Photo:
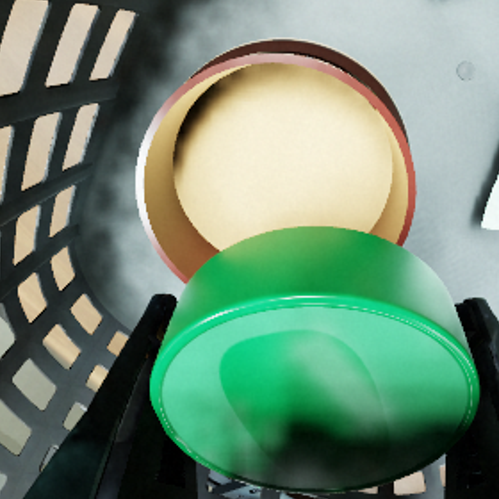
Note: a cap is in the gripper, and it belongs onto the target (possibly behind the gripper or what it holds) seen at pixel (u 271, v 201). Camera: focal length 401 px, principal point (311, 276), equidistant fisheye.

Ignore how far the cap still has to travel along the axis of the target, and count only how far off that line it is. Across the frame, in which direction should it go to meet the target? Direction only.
left
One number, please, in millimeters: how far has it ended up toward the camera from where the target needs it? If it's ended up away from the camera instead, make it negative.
-33.6 mm
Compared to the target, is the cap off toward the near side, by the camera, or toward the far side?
Toward the far side, 33.6 mm.
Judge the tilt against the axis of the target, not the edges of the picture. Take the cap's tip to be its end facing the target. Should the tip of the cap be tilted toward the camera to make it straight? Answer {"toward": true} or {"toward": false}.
{"toward": false}
